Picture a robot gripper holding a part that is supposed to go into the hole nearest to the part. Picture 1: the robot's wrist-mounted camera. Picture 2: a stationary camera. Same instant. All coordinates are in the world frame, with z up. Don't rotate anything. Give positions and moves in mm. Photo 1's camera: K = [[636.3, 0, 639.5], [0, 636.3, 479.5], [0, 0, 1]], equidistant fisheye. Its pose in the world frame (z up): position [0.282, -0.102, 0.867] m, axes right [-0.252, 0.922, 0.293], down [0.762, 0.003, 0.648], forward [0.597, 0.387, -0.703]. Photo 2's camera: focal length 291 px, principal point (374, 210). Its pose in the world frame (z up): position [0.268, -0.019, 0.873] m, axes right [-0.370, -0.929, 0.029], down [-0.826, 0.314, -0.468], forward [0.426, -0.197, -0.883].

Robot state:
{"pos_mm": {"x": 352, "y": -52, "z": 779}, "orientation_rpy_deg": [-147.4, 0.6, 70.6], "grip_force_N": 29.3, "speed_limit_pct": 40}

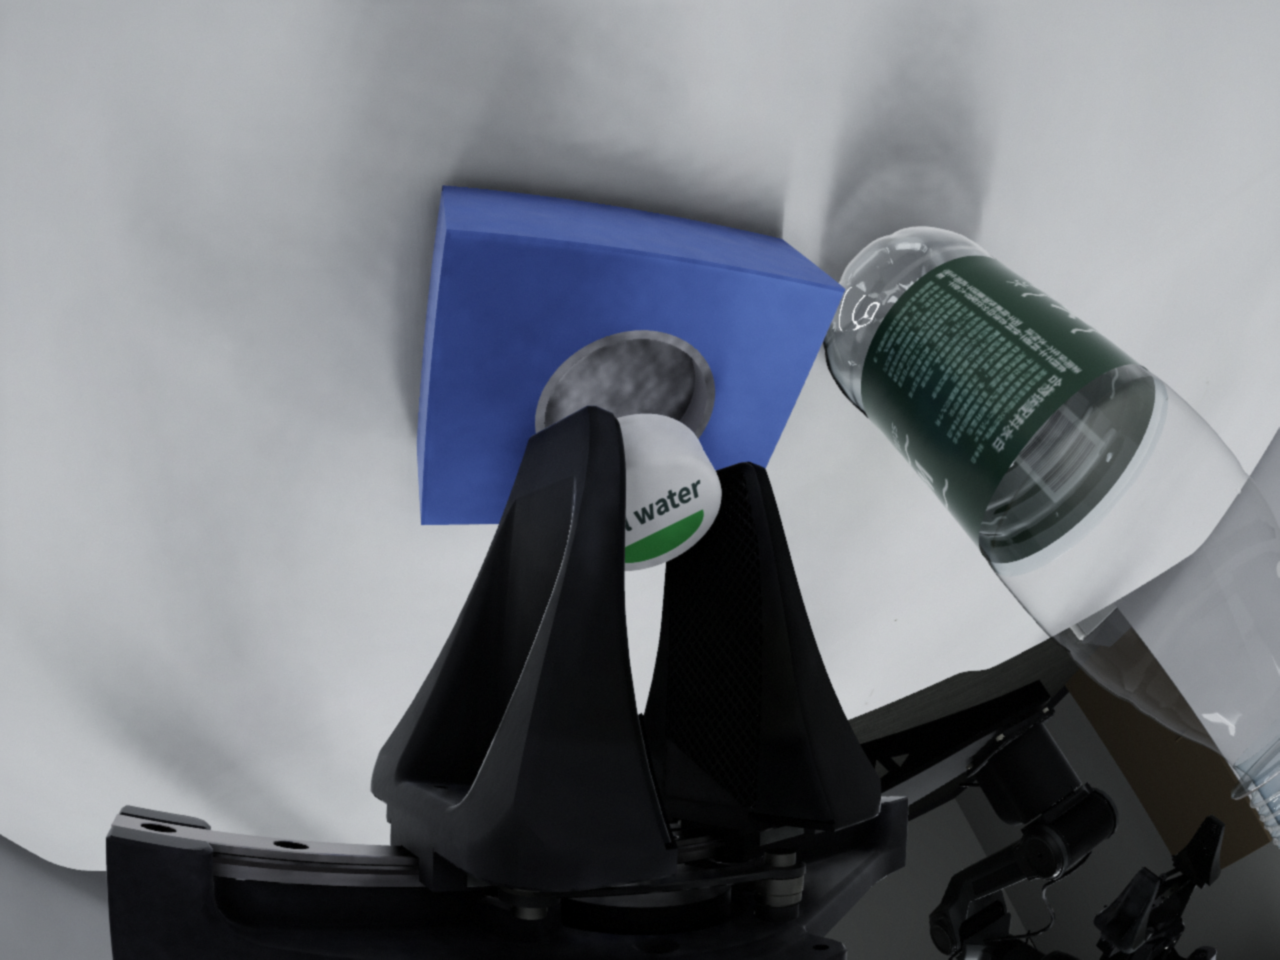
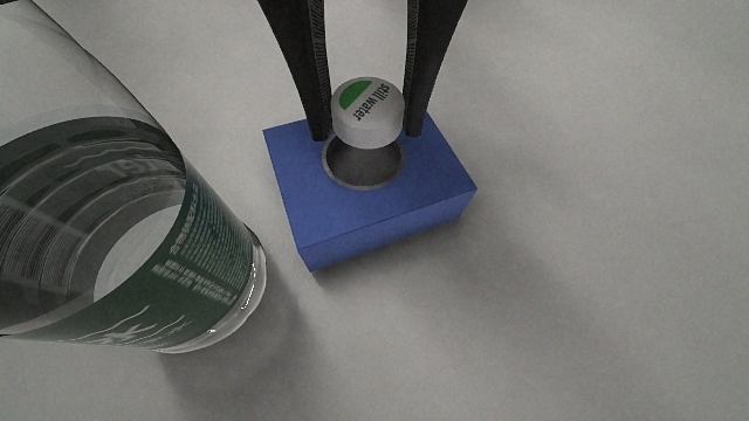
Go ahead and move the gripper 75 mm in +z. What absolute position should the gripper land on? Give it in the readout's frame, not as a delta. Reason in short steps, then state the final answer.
Now at {"x": 352, "y": -52, "z": 779}
Move by {"x": 0, "y": 0, "z": 75}
x: 352 + 0 = 352
y: -52 + 0 = -52
z: 779 + 75 = 854
Final answer: {"x": 352, "y": -52, "z": 854}
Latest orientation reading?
[-147.4, 0.6, 70.6]
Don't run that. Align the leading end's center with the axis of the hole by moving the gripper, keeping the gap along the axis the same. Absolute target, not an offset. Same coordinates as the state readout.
{"x": 348, "y": -48, "z": 779}
